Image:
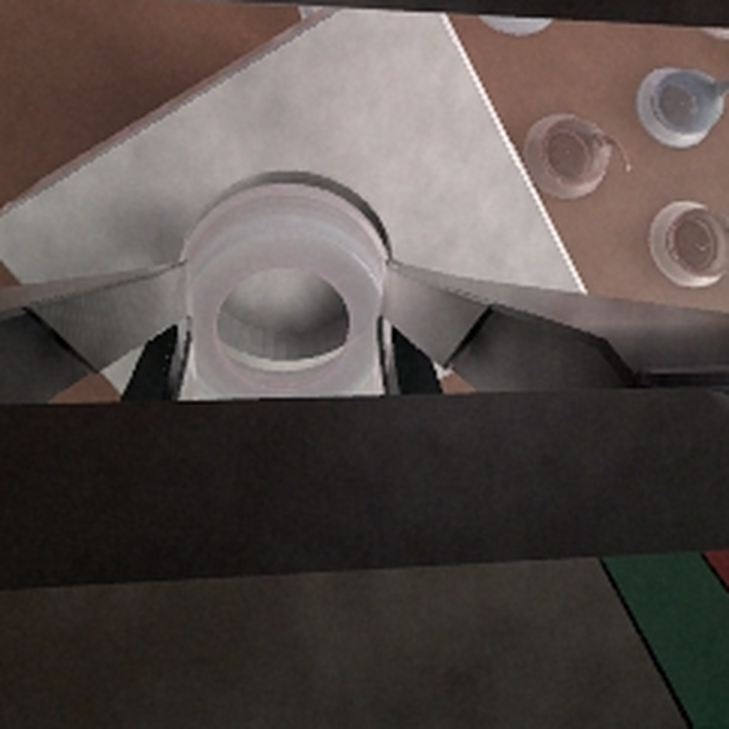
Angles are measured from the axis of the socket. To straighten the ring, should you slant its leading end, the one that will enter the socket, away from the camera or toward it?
toward
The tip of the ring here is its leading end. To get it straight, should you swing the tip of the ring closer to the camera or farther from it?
closer
